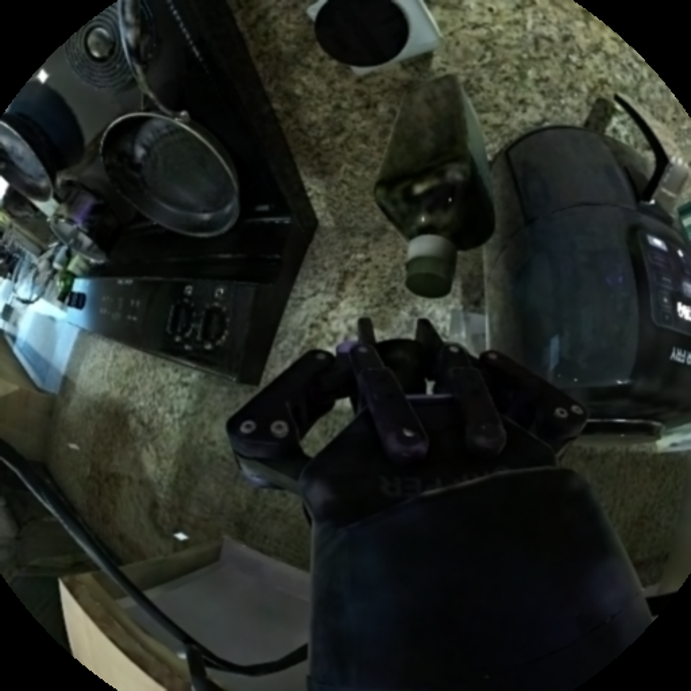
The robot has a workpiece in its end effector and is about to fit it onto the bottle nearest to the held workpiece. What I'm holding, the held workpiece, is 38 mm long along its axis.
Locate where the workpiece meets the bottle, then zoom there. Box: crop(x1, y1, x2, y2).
crop(350, 240, 510, 400)
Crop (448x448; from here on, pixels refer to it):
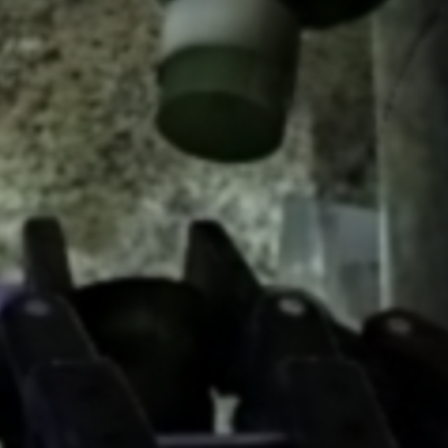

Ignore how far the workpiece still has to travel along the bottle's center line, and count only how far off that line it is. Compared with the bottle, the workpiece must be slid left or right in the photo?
Right

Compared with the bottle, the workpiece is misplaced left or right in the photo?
Left

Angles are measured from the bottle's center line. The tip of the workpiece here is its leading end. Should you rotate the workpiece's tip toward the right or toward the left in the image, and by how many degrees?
Toward the right, 14°

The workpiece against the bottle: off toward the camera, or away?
away

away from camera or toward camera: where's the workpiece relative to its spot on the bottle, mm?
away from camera, 9.7 mm

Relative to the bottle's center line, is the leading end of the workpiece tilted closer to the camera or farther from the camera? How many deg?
1° farther

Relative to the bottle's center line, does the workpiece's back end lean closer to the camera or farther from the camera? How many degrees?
1° closer
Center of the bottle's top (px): [219, 129]
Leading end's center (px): [130, 306]
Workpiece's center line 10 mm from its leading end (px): [133, 354]
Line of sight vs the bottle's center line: 57°
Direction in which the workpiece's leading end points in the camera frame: [0.00, -0.93, 0.37]
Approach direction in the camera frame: [0.25, -0.92, 0.30]
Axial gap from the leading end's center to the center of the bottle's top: 37.9 mm
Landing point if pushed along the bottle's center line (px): [161, 143]
